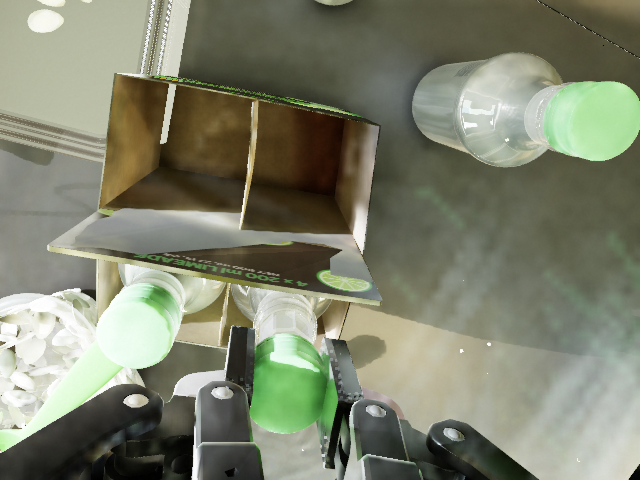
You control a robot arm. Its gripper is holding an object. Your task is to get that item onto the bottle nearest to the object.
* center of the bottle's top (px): (286, 352)
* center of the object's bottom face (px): (284, 369)
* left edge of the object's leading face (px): (245, 371)
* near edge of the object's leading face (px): (283, 332)
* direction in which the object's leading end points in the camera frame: [-0.11, -0.21, 0.97]
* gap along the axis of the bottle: 15 mm
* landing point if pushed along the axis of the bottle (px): (283, 346)
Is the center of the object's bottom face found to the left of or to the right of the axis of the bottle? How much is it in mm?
left, 1 mm
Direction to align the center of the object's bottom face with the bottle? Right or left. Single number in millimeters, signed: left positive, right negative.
-1
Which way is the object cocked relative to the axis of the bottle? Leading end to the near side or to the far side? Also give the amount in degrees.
far side, 5 degrees
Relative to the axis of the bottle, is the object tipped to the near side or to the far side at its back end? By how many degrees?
near side, 5 degrees
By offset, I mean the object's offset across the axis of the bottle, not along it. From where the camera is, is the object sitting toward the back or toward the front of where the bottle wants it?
front
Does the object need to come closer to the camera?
No.
